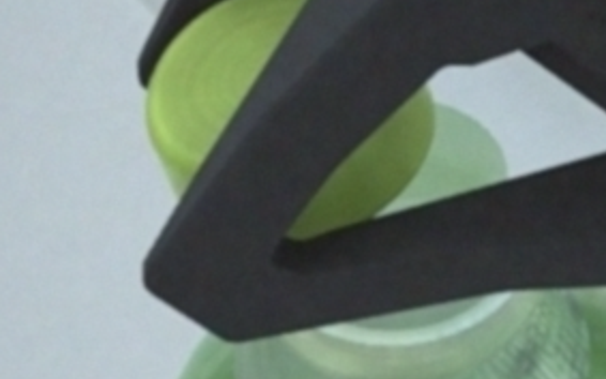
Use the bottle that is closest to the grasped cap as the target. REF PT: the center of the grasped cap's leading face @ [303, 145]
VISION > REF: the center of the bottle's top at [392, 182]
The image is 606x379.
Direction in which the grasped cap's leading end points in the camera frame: [0.27, 0.65, 0.71]
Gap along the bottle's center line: 7 mm
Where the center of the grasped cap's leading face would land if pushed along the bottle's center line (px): [309, 189]
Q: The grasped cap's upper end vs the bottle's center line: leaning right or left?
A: Left
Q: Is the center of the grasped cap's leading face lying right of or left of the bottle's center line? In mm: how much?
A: 9 mm left
